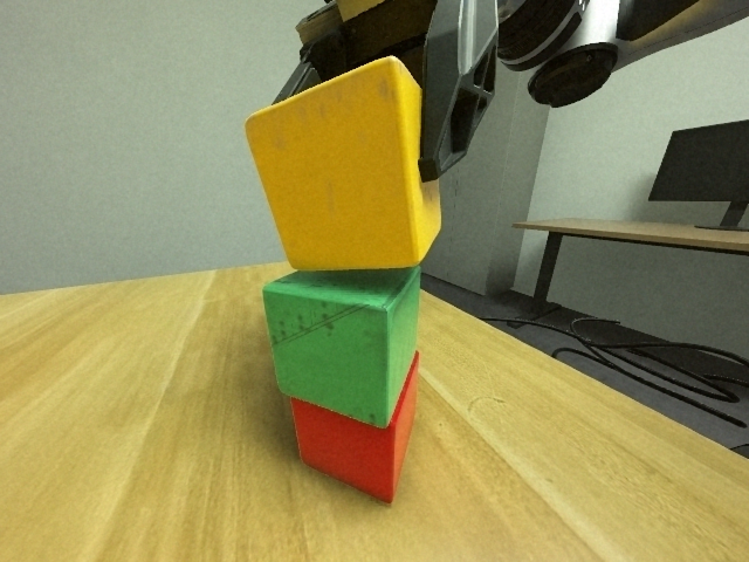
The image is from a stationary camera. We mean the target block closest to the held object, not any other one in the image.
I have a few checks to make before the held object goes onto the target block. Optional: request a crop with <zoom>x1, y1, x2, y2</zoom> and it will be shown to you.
<zoom>220, 70, 520, 370</zoom>
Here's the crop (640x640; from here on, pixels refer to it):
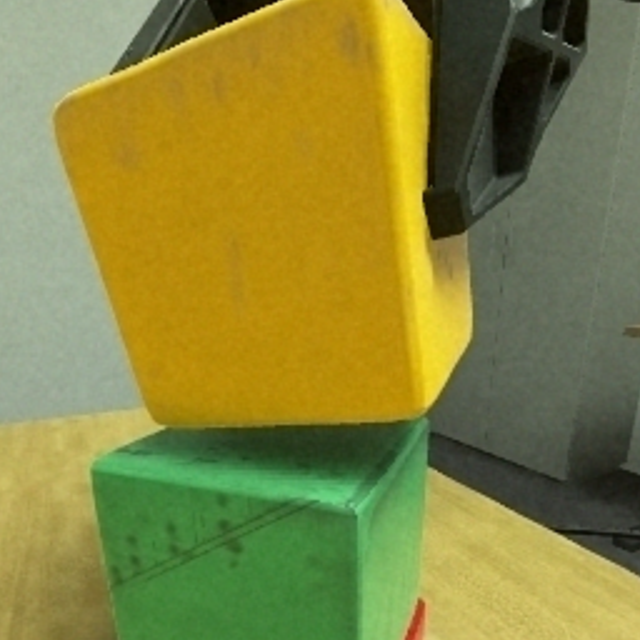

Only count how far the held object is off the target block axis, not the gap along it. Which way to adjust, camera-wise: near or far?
Near.

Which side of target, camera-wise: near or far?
Far.

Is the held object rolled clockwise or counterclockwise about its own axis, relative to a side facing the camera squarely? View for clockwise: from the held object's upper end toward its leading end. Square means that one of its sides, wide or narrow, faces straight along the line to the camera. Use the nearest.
clockwise

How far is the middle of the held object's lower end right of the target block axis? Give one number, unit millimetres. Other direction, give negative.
8

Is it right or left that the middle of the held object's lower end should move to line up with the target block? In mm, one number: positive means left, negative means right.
8

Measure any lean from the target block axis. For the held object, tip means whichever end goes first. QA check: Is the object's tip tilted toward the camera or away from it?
The tip is tilted 2.3° away from the camera.

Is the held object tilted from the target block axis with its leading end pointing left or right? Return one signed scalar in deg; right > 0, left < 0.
9.8

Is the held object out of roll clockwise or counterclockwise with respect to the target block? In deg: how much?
0.9° clockwise
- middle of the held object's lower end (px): (328, 381)
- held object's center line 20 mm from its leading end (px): (304, 247)
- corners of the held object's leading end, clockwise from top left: (147, 432), (277, 358), (475, 339), (427, 425)
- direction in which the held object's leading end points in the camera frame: [0.18, 0.91, 0.38]
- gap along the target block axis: 7 mm
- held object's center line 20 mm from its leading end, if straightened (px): (327, 245)
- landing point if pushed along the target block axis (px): (329, 426)
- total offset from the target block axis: 9 mm
